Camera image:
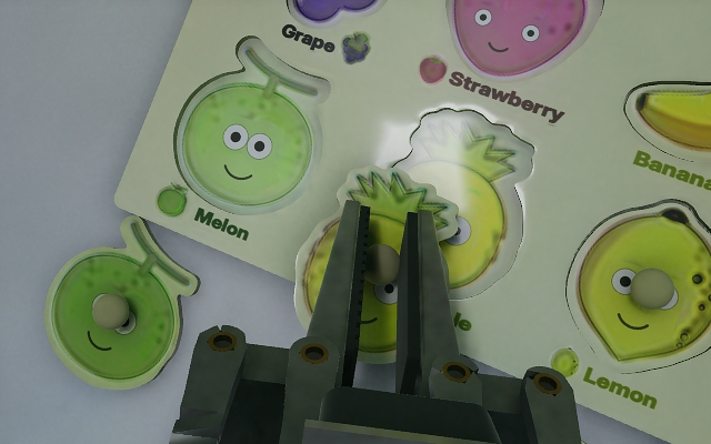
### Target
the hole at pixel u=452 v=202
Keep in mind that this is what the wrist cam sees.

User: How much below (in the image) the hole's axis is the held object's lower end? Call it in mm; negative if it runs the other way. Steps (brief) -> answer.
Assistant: Lower end at (377, 263), hole at (452, 202)
Gap along the axis ≈ 10.9 mm
Pushed straight in, it lands at (381, 263)
Its miss has a component of 60.0 px down in the image
Scale that way ≈ 2.96 px/mm
Offset = 60.0 / 2.96 = 20.3 mm
Answer: +20.3

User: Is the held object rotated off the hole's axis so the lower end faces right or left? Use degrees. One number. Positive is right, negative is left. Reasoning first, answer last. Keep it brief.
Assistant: Lower end at (377, 263)
10 mm back along its center line: (379, 260)
If it were straight, that would be at (373, 262)
The difference has a component of 6.2 px right
At about 3.21 px/mm, that's 6.2 / 3.21 = 1.9 mm
Its top leans asin(1.9 / 10) = 11° that way, so its lower end points left
Answer: -11

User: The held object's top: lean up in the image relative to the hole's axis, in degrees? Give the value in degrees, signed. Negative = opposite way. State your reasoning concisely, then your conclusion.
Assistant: Lower end at (377, 263)
10 mm back along its center line: (379, 260)
If it were straight, that would be at (373, 262)
The difference has a component of 2.9 px up in the image
At about 3.24 px/mm, that's 2.9 / 3.24 = 0.9 mm
Its top leans asin(0.9 / 10) = 5° that way, so its lower end points down in the image
Answer: +5

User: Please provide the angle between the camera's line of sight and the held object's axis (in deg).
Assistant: 7°

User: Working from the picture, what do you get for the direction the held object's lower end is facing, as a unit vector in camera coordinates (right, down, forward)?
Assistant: [-0.04, 0.16, 0.99]
